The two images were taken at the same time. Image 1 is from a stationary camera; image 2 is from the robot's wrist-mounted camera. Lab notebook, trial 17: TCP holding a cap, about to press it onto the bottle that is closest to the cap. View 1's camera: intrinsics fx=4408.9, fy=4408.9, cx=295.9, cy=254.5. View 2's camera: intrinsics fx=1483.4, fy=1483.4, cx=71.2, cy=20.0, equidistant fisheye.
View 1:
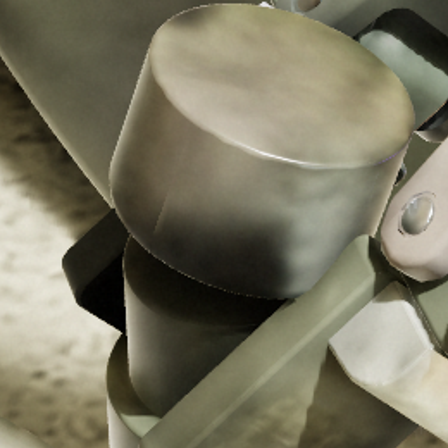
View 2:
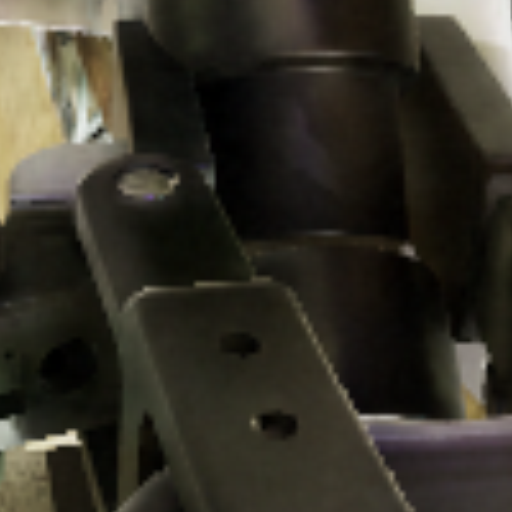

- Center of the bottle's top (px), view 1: (232, 253)
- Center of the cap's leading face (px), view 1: (235, 218)
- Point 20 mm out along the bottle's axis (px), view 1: (227, 117)
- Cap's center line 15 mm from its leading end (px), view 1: (273, 110)
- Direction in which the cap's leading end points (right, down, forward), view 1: [-0.29, 0.78, 0.55]
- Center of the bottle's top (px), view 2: (296, 254)
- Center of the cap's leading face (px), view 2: (306, 306)
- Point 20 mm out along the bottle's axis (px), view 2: (307, 439)
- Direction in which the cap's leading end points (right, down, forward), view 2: [-0.02, -0.80, 0.60]
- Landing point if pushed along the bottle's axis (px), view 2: (303, 254)
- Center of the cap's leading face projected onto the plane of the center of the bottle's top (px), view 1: (237, 256)
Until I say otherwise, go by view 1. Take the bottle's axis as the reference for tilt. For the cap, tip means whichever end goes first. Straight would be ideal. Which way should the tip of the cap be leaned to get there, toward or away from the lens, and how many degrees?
Away from the lens, 6°
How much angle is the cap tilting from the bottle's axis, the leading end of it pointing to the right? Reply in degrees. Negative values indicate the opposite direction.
-18
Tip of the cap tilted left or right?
Left
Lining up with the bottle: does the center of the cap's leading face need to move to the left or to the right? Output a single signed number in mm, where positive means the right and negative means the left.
0
